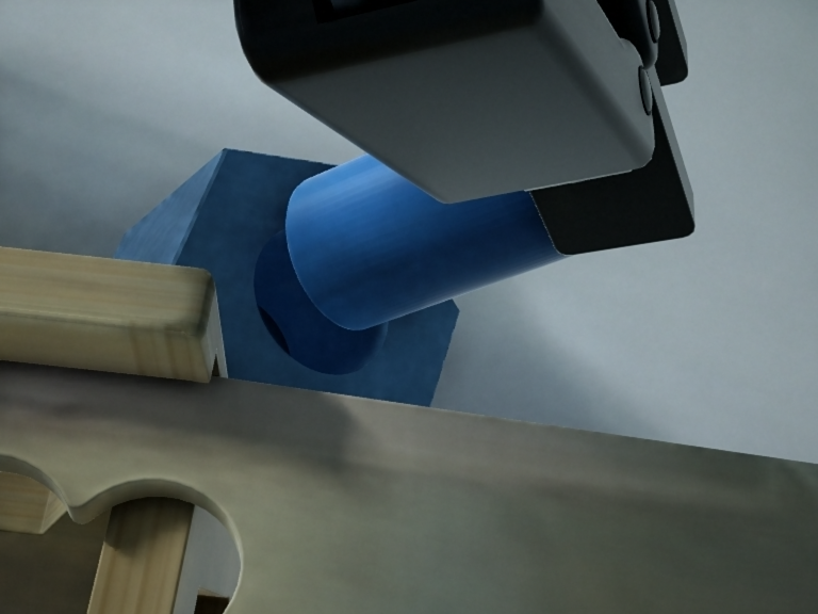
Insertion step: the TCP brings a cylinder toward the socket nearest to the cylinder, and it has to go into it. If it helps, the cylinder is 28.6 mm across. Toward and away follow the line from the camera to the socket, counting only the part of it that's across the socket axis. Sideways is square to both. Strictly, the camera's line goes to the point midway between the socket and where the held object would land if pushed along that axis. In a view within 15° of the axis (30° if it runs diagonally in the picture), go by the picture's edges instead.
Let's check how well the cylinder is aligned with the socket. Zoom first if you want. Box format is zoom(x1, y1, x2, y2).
zoom(50, 40, 520, 510)
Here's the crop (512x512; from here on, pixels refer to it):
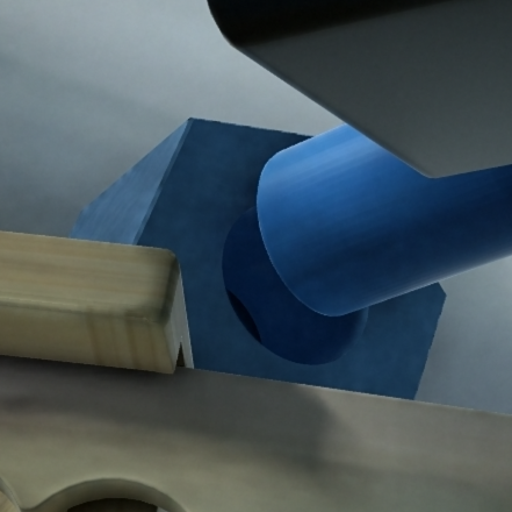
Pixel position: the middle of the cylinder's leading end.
x=308, y=234
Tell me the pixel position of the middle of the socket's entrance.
x=297, y=281
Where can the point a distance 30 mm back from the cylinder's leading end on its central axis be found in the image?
x=462, y=174
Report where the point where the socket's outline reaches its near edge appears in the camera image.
x=239, y=320
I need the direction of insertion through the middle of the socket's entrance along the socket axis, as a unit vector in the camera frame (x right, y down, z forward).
[-0.59, 0.34, 0.73]
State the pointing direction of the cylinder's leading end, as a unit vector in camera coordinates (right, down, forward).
[-0.82, 0.29, 0.50]
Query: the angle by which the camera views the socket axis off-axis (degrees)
40°
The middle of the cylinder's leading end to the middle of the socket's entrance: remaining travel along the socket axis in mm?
8.3 mm
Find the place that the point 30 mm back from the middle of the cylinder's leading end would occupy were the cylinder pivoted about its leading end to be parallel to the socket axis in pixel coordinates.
x=418, y=160
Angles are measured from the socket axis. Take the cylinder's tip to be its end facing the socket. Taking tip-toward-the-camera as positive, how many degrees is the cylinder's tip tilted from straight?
16 degrees
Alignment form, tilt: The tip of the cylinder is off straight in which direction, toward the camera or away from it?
The tip is off straight by 16° toward the camera.
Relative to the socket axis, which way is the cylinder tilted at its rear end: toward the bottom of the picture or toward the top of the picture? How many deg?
Down, 10°
